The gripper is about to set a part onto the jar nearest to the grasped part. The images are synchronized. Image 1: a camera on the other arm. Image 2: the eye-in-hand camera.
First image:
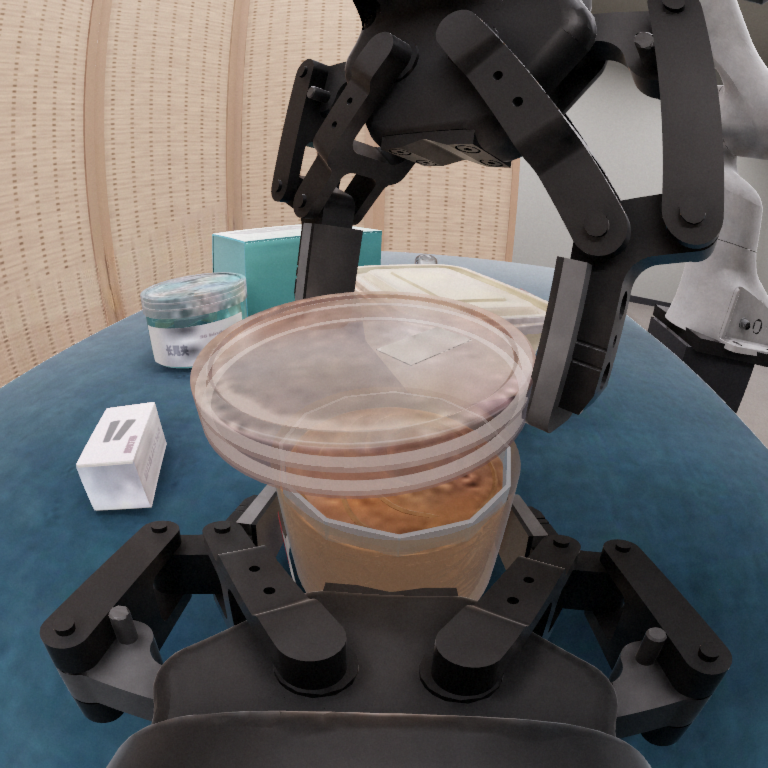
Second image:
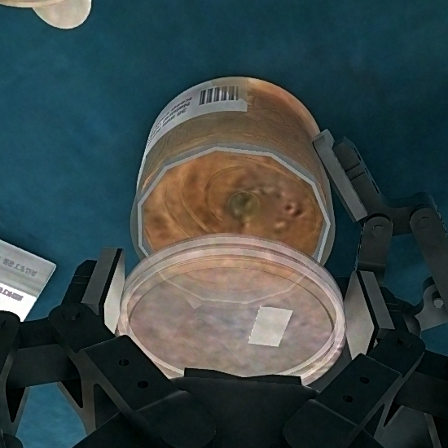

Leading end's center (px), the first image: [363, 378]
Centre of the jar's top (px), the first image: [395, 447]
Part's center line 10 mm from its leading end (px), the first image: [361, 344]
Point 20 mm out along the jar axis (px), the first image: [398, 394]
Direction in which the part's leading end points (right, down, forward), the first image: [0.03, 0.87, 0.49]
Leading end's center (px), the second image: [232, 317]
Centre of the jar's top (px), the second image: [233, 235]
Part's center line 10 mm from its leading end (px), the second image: [231, 338]
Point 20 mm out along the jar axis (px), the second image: [232, 267]
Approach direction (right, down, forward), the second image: [-0.01, -0.71, 0.70]
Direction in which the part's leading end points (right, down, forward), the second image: [0.00, -0.76, 0.66]
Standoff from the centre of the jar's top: 31.5 mm
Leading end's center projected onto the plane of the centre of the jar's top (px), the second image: [233, 265]
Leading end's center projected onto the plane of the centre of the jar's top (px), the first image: [363, 470]
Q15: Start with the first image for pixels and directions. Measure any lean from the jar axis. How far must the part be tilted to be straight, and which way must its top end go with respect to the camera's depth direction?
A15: 3 degrees, top end away from the camera
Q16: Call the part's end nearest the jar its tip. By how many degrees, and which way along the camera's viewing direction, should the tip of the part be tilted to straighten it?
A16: 3° toward the camera
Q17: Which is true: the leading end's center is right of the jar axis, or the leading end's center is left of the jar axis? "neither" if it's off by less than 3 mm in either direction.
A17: Left
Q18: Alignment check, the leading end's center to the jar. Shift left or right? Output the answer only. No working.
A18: Right
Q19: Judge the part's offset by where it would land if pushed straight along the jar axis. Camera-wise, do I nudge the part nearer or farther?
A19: farther
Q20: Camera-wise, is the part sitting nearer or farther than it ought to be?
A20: nearer
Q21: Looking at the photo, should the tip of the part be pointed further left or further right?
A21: It should be pointed further left.
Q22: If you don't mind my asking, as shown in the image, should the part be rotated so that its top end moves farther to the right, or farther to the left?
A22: Its top end should move 3° farther to the right.
